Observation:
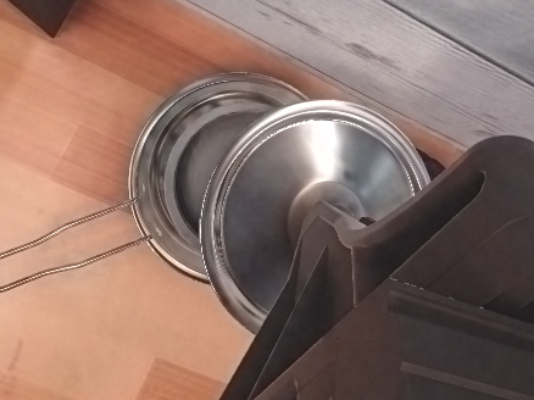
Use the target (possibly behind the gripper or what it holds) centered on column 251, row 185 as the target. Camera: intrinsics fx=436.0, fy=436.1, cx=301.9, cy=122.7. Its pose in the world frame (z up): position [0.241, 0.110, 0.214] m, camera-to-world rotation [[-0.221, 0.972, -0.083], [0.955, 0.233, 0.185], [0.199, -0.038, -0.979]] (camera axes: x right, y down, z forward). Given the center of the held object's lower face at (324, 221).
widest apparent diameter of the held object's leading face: 217 px
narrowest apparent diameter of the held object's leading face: 201 px
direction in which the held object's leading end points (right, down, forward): [-0.26, 0.04, 0.96]
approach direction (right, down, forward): [-0.20, 0.04, 0.98]
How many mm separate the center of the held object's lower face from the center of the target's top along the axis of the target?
Unclear when looking along the axis: about 0 to 16 mm. A look from the side would settle it.
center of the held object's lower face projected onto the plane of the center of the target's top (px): (318, 217)
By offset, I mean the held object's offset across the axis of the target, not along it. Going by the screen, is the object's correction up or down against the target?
The correction is up on the screen.
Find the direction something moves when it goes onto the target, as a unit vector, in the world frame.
[0.00, 0.00, -1.00]
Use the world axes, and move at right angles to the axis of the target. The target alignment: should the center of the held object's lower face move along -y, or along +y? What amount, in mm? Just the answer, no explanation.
30.4 mm -y
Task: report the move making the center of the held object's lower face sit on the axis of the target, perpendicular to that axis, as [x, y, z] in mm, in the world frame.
[-7.2, -30.4, 0.0]
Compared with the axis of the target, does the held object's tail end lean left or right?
right
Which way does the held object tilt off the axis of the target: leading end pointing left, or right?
left
